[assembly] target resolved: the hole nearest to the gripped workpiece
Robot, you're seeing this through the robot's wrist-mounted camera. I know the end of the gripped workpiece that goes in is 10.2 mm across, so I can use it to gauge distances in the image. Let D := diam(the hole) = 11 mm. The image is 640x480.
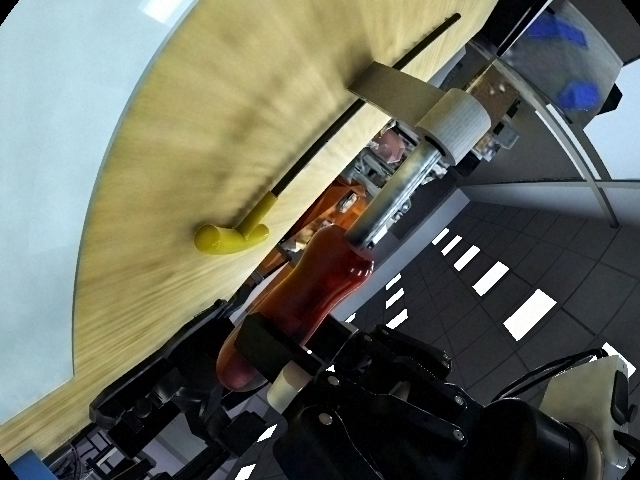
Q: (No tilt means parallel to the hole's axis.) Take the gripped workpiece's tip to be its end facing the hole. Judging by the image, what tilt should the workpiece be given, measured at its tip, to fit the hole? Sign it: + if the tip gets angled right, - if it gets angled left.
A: 4°

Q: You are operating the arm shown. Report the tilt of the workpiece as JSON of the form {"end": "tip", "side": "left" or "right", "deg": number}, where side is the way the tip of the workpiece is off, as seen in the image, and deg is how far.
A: {"end": "tip", "side": "left", "deg": 4}

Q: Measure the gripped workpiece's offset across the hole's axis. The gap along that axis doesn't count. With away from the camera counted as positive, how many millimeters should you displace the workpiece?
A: -3 mm

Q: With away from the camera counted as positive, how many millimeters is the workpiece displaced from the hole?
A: 3 mm

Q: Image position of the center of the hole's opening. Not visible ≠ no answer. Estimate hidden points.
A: (435, 146)

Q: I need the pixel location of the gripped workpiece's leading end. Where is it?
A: (432, 147)

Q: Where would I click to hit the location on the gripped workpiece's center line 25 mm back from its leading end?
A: (392, 195)

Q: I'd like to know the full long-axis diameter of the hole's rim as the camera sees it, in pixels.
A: 29

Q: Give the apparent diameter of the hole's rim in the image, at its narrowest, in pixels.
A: 7

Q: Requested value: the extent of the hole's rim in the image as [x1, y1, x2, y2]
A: [424, 135, 445, 156]

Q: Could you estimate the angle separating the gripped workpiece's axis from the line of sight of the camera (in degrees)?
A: 77

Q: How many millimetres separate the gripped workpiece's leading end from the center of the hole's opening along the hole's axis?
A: 1 mm

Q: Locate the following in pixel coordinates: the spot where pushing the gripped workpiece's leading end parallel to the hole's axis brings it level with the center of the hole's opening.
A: (433, 146)
